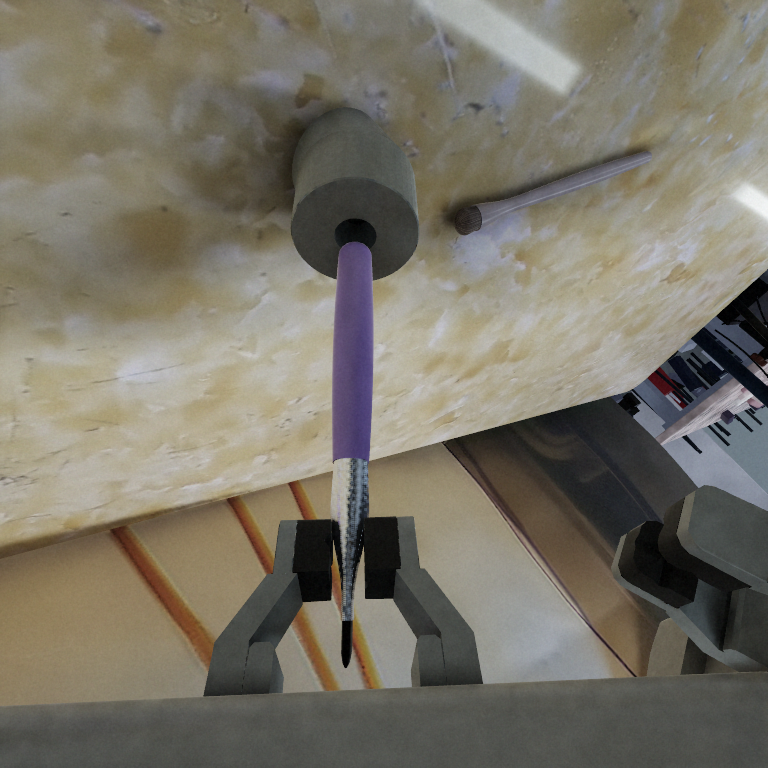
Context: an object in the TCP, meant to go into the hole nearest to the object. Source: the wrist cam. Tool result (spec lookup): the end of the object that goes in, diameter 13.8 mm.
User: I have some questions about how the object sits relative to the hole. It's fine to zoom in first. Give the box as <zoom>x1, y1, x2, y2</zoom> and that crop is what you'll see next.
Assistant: <zoom>270, 150, 450, 330</zoom>
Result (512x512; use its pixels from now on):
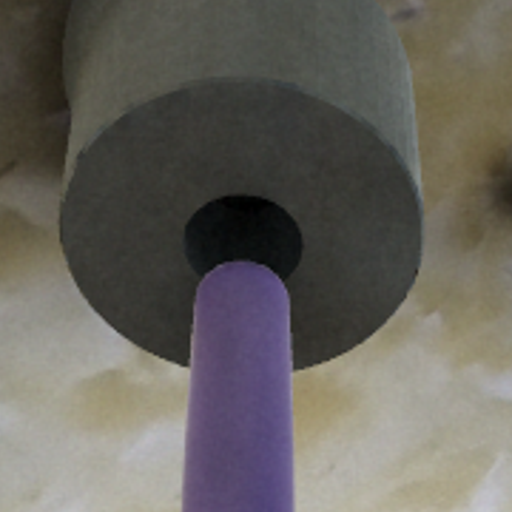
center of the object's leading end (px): [242, 275]
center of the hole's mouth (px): [243, 245]
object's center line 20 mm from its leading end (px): [240, 394]
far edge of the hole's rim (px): [241, 292]
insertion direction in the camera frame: [-0.02, -0.83, 0.56]
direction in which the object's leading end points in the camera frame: [-0.01, -0.91, 0.42]
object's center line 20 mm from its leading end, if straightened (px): [240, 378]
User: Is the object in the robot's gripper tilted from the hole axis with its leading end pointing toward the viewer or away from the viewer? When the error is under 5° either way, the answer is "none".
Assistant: toward
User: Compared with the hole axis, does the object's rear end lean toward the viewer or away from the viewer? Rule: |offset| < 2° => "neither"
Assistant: away
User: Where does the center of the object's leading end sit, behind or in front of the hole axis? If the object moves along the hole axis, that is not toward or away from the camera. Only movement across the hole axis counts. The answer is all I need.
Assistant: in front
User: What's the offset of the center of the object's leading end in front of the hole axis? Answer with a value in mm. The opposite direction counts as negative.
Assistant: 4.5
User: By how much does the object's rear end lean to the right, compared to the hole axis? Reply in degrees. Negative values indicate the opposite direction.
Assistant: 0
